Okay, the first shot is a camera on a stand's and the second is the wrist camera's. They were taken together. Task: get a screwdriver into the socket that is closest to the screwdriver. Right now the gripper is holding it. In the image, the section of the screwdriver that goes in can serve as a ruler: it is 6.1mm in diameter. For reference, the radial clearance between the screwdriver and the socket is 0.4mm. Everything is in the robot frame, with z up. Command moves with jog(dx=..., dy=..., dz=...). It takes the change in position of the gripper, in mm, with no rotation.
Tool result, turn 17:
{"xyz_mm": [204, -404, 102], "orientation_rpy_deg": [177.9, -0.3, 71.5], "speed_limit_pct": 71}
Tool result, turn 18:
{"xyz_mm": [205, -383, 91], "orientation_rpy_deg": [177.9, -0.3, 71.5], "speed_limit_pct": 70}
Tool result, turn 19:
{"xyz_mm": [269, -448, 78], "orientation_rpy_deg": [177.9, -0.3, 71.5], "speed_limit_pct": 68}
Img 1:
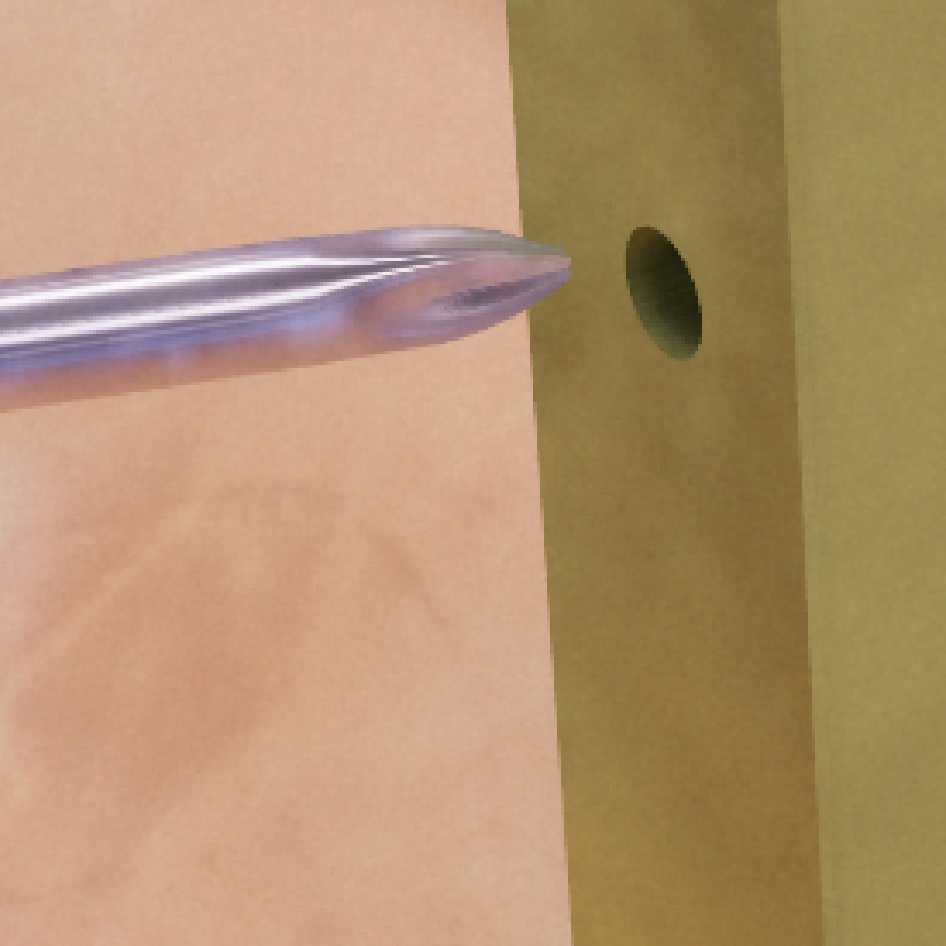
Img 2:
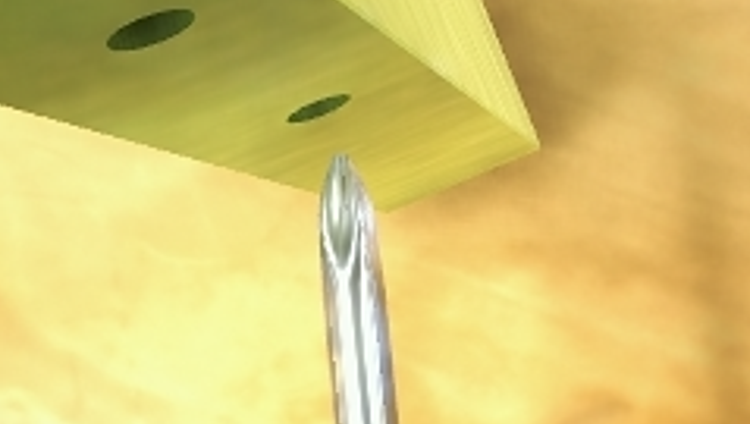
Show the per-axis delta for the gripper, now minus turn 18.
[64, -65, -13]
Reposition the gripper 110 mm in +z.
jog(dx=0, dy=0, dz=110)
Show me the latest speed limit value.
68%
